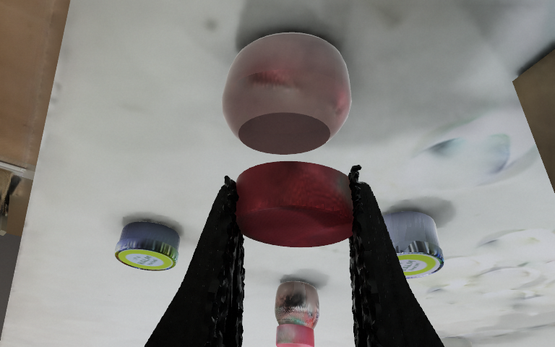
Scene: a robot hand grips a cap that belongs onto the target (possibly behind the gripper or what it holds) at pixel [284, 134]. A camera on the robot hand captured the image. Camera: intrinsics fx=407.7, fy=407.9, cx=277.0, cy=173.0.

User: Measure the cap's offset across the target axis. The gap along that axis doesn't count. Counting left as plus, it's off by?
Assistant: -3.7 mm
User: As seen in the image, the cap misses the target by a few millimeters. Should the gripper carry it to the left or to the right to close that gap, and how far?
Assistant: To the left, 3.7 mm
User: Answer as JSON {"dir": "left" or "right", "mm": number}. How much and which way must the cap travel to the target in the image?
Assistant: {"dir": "left", "mm": 3.7}
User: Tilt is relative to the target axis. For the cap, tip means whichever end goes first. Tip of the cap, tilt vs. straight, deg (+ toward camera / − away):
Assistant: 4°
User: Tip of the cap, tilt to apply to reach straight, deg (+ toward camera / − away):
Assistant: -4°
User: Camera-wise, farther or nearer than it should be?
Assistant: Farther
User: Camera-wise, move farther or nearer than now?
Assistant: Nearer
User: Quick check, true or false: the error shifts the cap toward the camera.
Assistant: False
